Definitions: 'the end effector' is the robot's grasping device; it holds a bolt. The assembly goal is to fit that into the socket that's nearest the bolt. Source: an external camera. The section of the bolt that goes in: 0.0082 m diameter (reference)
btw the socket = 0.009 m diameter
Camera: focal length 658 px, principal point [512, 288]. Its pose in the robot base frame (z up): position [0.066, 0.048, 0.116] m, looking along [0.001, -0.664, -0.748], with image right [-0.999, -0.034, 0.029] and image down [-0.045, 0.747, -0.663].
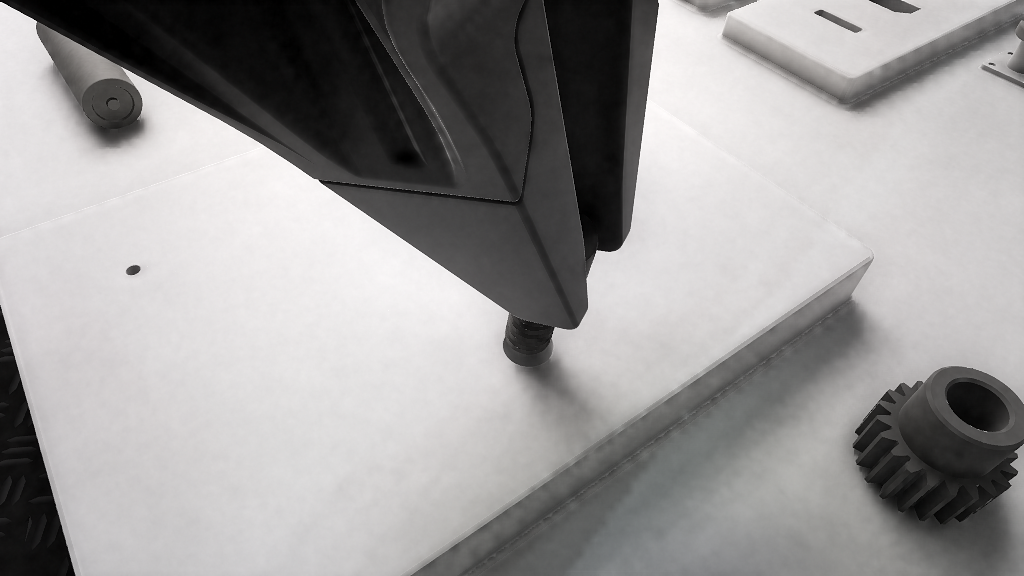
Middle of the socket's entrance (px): [528, 345]
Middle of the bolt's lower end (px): [527, 335]
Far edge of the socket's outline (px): [529, 325]
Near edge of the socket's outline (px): [526, 365]
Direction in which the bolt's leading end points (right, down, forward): [-0.12, 0.58, 0.81]
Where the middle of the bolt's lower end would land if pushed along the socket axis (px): [526, 345]
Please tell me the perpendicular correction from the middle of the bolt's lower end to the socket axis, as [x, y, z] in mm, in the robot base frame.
[-0.3, 0.0, 0.0]
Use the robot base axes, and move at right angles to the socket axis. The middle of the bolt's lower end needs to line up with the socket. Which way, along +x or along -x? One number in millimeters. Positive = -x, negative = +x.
0.3
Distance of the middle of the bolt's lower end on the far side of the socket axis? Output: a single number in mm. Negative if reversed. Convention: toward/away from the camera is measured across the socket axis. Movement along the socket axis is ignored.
0.0
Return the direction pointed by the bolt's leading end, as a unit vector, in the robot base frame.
[0.09, -0.10, -0.99]
